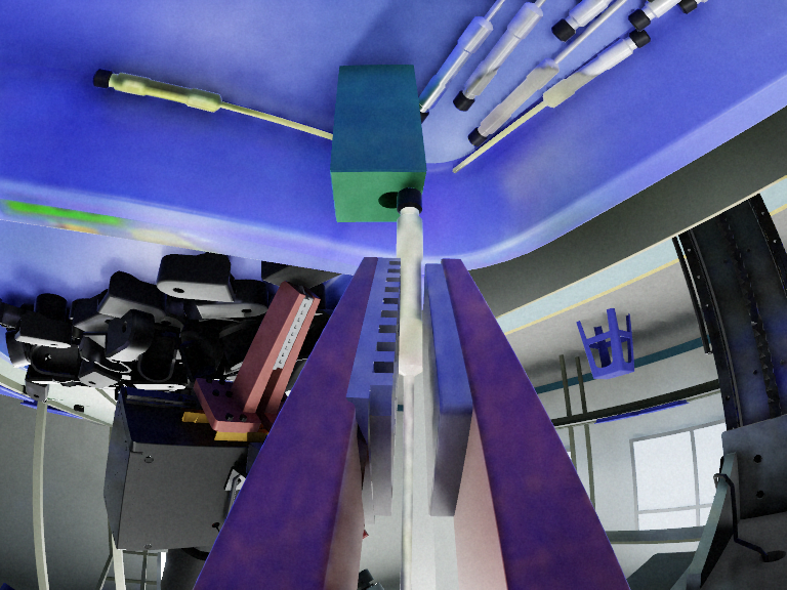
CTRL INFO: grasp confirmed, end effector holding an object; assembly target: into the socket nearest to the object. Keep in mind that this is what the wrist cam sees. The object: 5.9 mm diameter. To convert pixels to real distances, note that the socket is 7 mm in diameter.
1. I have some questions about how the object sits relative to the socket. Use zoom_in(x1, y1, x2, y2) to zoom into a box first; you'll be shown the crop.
zoom_in(350, 130, 550, 330)
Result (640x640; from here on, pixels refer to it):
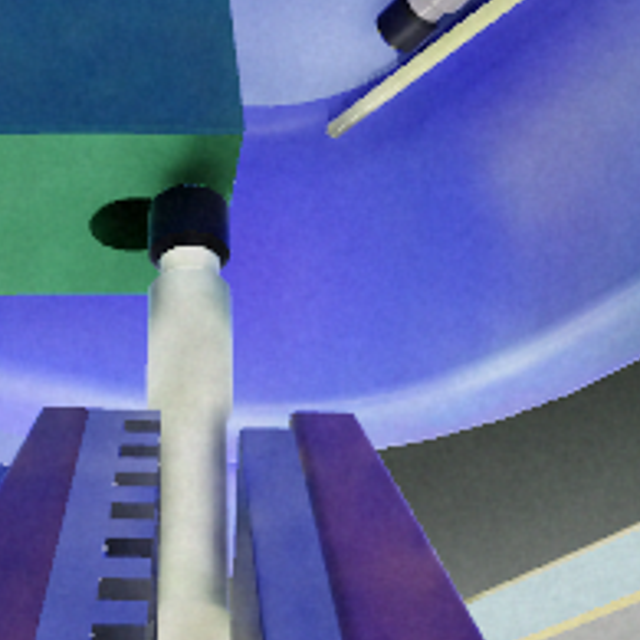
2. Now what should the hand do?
Swing the object's back end 3° right, pivoting on its leading end. Shift the object 4.2 mm left and 4.0 mm away from the camera. Then push it straight in.
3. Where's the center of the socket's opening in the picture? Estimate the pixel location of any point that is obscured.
(135, 225)
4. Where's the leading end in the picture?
(189, 202)
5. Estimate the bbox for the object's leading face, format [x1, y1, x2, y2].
[149, 177, 228, 226]
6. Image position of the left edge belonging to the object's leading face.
(149, 203)
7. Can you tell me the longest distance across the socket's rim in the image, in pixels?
92
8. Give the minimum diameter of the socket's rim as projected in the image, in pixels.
54
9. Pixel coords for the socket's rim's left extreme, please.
(89, 228)
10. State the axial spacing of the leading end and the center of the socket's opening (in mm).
1.2
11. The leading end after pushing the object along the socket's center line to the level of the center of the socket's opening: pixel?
(188, 190)
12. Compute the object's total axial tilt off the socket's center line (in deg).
3
